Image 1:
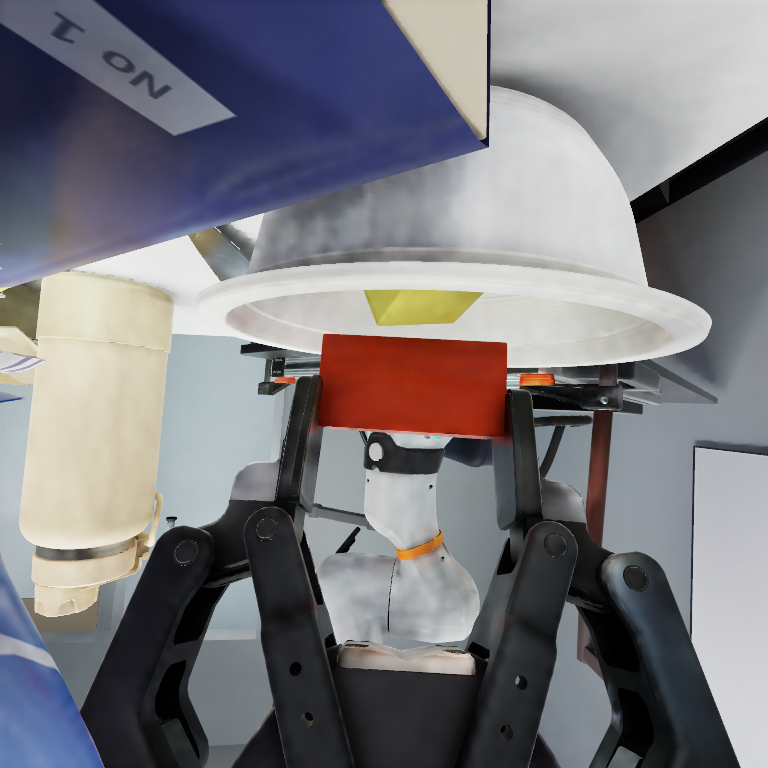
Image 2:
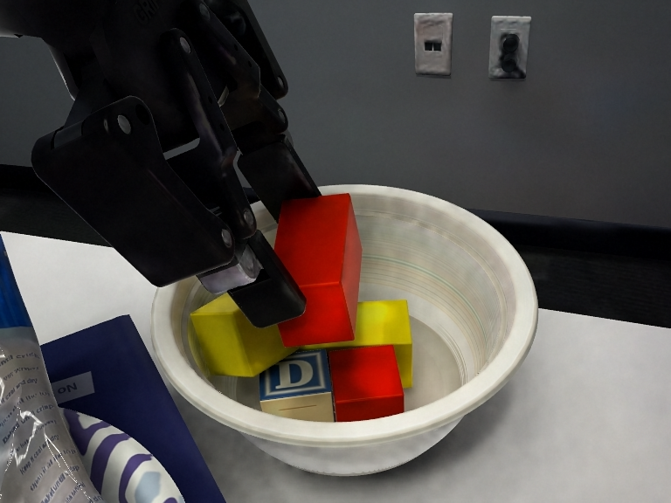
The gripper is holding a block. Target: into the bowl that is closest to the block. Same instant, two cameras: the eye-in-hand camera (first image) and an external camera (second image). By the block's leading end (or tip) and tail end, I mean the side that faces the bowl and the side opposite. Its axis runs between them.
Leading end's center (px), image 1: [413, 346]
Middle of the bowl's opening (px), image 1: [433, 342]
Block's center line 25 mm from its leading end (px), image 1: [409, 419]
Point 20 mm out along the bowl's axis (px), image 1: [430, 398]
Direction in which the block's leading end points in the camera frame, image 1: [0.07, -0.99, 0.15]
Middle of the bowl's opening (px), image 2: [342, 289]
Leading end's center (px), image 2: [325, 295]
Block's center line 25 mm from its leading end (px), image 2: [315, 246]
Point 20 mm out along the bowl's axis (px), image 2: [339, 250]
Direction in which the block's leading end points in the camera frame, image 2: [0.16, 0.78, 0.60]
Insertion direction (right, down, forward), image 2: [0.06, 0.79, 0.61]
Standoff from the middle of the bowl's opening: 2.8 mm
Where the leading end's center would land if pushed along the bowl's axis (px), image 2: [326, 300]
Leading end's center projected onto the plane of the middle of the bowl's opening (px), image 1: [413, 338]
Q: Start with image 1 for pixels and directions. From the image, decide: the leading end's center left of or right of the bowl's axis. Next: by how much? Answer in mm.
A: Left, 6.8 mm
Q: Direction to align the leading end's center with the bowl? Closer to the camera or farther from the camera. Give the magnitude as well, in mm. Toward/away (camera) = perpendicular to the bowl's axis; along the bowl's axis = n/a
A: Farther, 6.4 mm
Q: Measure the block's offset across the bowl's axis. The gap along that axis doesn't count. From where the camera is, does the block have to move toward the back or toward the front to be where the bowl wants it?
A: back
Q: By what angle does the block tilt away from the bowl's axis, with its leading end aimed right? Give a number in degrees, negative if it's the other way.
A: 0
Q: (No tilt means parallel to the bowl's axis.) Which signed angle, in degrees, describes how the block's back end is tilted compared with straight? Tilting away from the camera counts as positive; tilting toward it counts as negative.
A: -5°
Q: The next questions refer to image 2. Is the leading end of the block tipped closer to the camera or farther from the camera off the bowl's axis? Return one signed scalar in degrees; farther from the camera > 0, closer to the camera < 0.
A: -1
